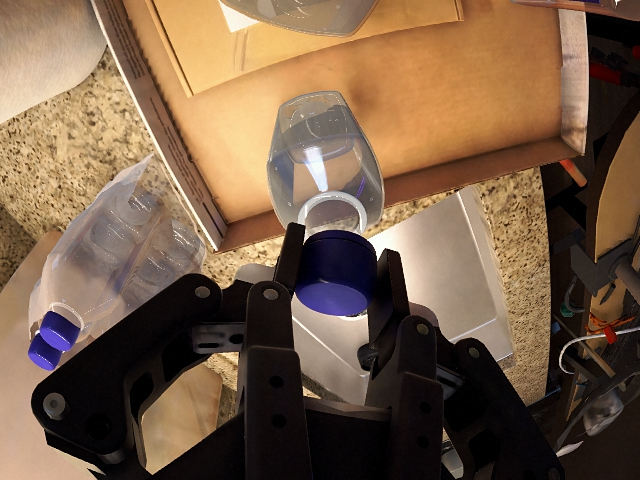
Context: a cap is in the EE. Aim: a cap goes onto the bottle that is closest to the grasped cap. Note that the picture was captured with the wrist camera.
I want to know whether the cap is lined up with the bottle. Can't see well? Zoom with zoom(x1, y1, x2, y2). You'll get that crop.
zoom(270, 170, 400, 300)
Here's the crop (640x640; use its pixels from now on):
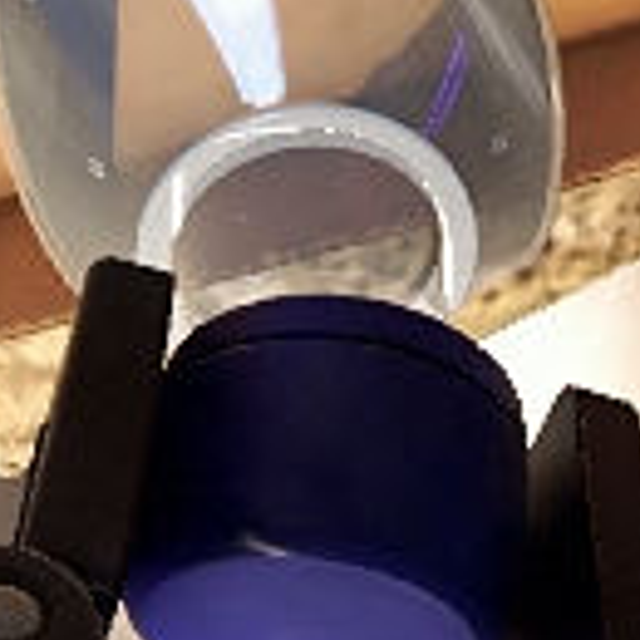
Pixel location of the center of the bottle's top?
(326, 377)
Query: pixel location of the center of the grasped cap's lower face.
(342, 406)
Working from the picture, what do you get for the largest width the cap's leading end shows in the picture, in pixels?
366
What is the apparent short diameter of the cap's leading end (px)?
216
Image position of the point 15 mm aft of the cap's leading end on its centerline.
(320, 563)
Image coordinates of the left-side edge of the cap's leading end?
(164, 400)
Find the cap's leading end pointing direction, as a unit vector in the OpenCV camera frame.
[0.15, -0.78, 0.61]
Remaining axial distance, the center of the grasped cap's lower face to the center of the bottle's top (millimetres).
7.9 mm
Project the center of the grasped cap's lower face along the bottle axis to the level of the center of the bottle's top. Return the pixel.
(333, 348)
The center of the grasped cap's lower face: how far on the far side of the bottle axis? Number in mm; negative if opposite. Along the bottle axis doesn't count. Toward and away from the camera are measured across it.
-3.0
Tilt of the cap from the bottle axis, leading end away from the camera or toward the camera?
Toward
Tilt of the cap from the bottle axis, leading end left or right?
Right
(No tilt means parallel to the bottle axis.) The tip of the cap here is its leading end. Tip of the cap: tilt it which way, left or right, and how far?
14° to the left
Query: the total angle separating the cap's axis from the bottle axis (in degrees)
19
